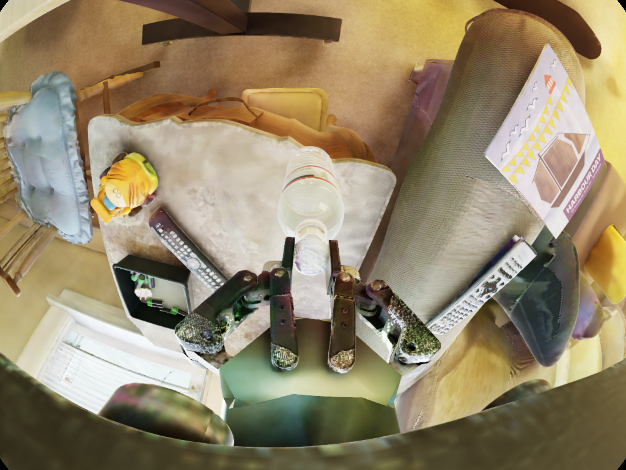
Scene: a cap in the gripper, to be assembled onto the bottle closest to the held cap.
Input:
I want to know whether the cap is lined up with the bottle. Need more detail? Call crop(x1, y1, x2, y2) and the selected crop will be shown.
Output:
crop(270, 180, 370, 280)
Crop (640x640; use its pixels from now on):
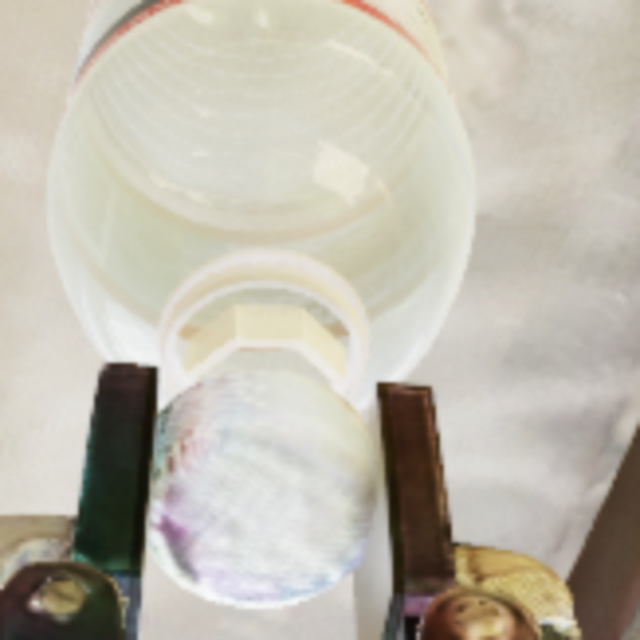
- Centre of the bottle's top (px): (264, 405)
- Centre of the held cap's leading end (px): (258, 465)
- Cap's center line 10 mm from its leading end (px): (258, 520)
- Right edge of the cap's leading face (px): (376, 464)
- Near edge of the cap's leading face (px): (257, 367)
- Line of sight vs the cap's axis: 37°
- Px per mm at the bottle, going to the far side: 6.5
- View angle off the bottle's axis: 36°
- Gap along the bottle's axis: 20 mm
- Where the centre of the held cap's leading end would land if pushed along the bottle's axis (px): (257, 366)
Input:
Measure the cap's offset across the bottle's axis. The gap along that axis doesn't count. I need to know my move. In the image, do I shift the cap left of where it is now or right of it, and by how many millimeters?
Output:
Right of it, 1 mm
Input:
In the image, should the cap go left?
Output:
No
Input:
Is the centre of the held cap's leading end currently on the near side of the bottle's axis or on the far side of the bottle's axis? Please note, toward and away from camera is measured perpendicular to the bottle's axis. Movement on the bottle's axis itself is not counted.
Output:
Near side
